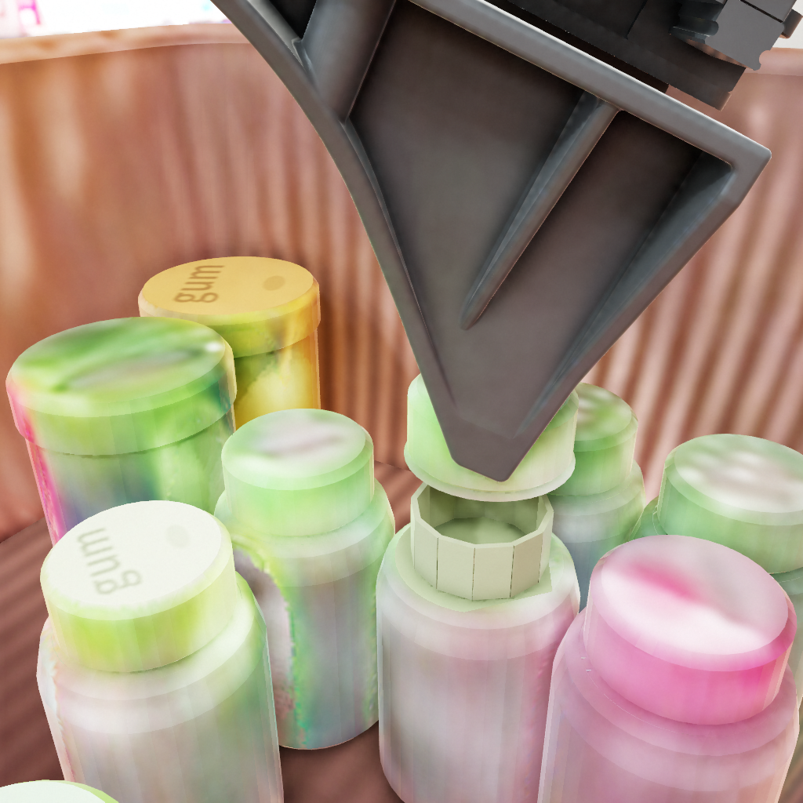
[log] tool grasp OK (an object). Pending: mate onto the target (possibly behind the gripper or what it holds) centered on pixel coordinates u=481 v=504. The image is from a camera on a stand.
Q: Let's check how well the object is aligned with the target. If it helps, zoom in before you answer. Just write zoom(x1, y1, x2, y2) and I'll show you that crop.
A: zoom(380, 350, 620, 590)
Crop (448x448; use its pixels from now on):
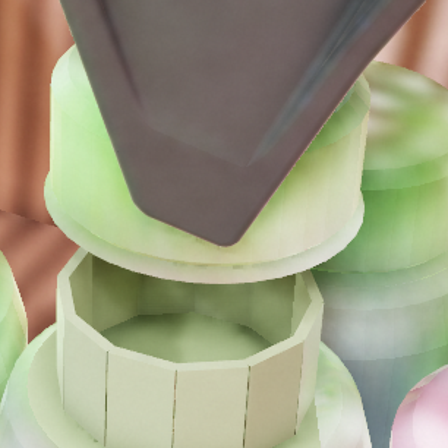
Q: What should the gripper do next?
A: Shift the object 1 mm left and 9 mm toward the camera. Then slide it straight on.
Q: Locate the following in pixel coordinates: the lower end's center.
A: [202, 192]
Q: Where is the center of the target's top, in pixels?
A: [188, 289]
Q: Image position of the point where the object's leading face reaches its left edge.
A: [44, 182]
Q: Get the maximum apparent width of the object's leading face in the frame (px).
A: 321 px
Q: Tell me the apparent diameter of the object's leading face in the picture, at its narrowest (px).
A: 165 px
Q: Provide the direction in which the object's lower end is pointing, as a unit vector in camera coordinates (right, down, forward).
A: [0.00, 0.88, 0.47]
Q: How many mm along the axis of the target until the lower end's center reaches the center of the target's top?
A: 8 mm
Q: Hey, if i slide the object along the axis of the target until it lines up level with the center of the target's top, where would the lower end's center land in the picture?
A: [199, 247]
